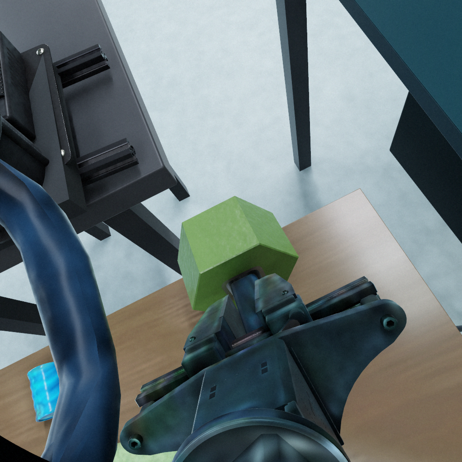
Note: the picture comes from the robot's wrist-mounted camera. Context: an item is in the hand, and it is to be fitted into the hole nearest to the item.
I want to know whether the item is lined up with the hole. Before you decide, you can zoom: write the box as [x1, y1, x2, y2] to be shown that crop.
[200, 240, 310, 350]
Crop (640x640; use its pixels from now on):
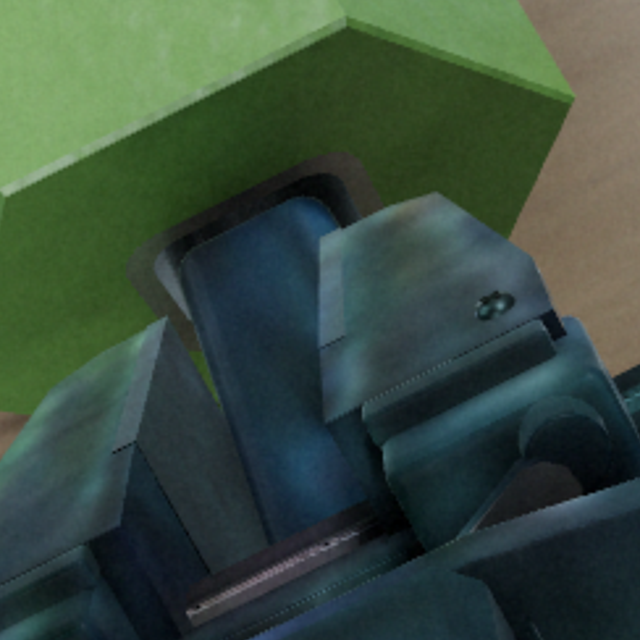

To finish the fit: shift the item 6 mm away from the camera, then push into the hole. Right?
No. Swing the item's back end 3° right and 6° away from the camera, pivoting on its leading end. Roll it 3° clockwise, as seen from its back end. Then make that move, and slide it straight in.

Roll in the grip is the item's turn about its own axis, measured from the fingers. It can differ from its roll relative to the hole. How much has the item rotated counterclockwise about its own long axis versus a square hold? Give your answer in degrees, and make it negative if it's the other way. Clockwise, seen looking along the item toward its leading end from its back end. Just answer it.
-1

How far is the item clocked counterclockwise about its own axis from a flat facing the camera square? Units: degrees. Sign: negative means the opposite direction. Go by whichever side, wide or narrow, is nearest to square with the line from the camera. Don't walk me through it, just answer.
+10

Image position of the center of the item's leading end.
(266, 253)

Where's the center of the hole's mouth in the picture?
(266, 256)

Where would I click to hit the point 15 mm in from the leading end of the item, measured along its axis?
(315, 381)

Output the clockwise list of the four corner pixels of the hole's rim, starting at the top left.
(142, 256), (332, 162), (382, 255), (206, 342)

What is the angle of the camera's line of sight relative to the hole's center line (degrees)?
59

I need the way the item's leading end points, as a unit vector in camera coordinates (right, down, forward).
[-0.26, -0.65, 0.71]

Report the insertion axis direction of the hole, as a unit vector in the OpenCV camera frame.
[-0.33, -0.70, 0.63]

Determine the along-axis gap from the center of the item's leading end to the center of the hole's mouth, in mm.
3

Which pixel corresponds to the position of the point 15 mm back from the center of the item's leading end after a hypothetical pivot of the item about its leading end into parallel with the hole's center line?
(326, 386)

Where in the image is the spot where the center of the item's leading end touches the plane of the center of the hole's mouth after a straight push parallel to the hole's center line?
(254, 226)
